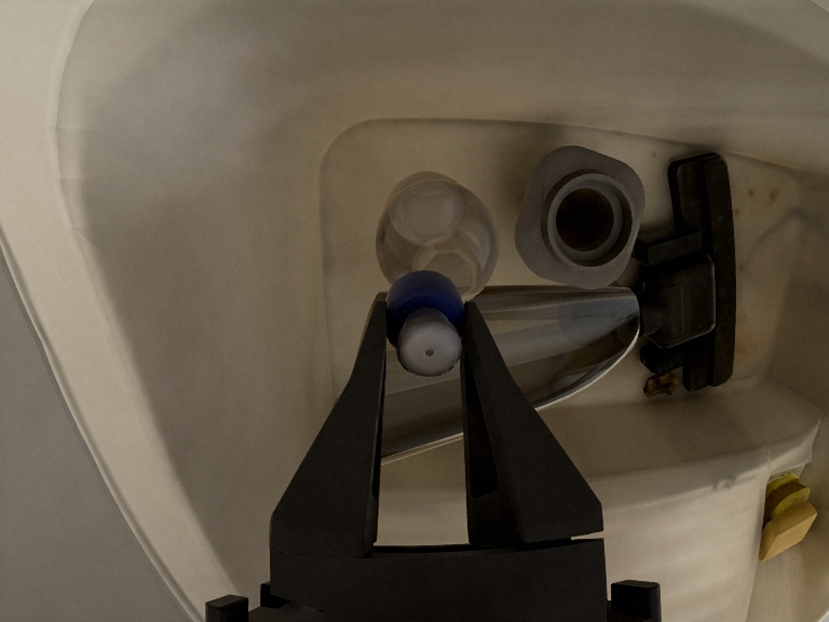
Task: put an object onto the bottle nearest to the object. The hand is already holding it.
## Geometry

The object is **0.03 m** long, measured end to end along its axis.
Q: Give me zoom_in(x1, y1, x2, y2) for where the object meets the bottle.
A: zoom_in(380, 200, 570, 390)
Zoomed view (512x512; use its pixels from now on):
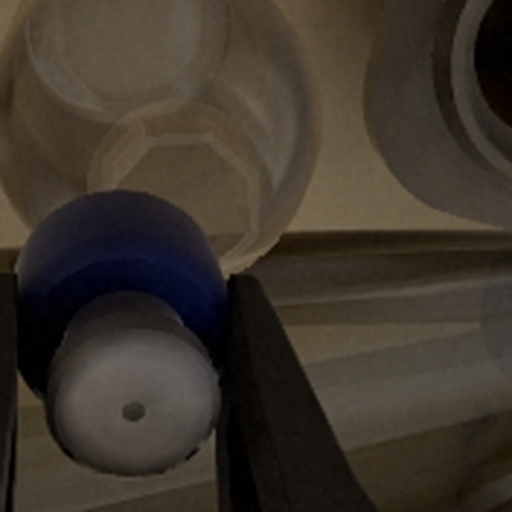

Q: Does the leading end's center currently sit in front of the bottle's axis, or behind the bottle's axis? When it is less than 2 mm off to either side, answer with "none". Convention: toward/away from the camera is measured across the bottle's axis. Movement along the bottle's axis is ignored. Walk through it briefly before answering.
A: Leading end at (117, 287), bottle at (183, 209)
Gap along the axis ≈ 3.3 mm
Pushed straight on, it lands at (116, 278)
Its miss has a component of 55.6 px away from the viewer
Scale that way ≈ 7.4 px/mm
Offset = 55.6 / 7.4 = 7.5 mm
Final answer: behind

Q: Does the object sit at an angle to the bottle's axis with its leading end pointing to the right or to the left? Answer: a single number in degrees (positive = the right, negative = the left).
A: 0

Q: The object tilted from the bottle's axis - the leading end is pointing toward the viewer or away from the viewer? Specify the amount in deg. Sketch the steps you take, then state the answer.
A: If it were straight, the object would be seen about 20° from end-on
It's seen about 26° from end-on
Its rear end leans 26 - 20 = 6° away from the viewer, so its leading end points toward the viewer
Final answer: 6° toward
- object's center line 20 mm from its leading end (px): (127, 364)
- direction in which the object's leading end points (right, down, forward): [-0.04, -0.44, 0.90]
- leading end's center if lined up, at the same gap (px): (185, 217)
